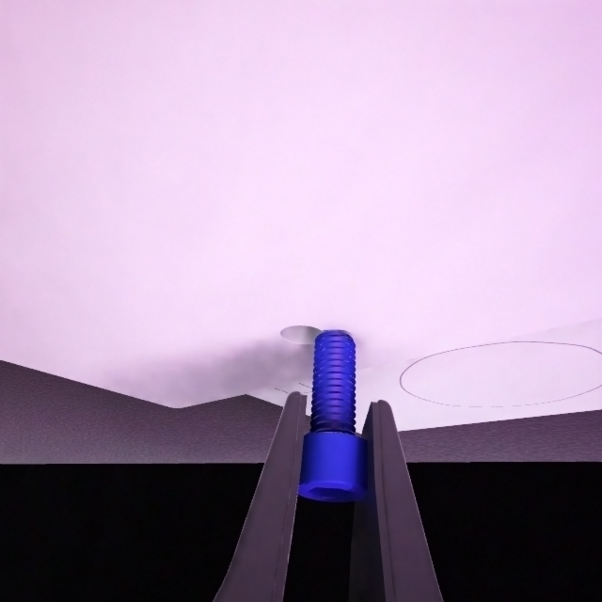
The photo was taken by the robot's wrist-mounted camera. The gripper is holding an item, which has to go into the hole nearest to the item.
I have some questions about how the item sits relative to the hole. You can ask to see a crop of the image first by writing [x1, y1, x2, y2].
[220, 260, 470, 510]
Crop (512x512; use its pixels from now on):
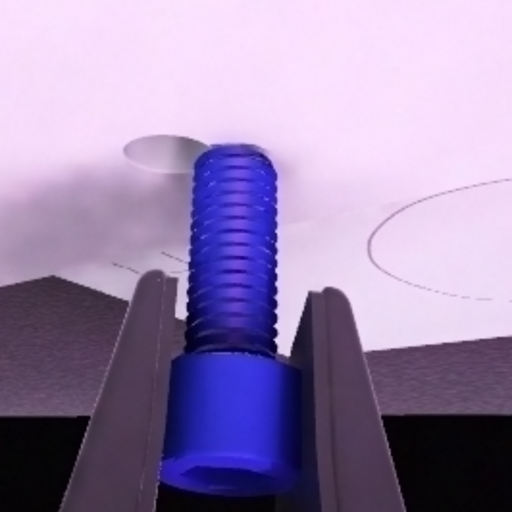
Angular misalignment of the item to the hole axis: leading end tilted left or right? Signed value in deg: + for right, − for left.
0.1
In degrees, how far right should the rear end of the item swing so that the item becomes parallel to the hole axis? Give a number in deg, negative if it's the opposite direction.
0.1
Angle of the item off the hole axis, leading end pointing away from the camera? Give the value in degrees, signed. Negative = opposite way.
7.9
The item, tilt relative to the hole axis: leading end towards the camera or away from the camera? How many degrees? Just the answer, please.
away, 7.9°
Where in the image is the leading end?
(235, 168)
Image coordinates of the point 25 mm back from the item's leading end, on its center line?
(228, 440)
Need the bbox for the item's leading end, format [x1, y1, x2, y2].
[193, 146, 277, 189]
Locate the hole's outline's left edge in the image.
(123, 153)
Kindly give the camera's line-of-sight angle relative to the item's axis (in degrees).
59.1°
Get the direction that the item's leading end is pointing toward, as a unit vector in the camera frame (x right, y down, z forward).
[0.07, -0.81, 0.59]
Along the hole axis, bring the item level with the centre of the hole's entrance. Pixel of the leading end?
(235, 156)
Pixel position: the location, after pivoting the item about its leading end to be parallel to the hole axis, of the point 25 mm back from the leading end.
(227, 449)
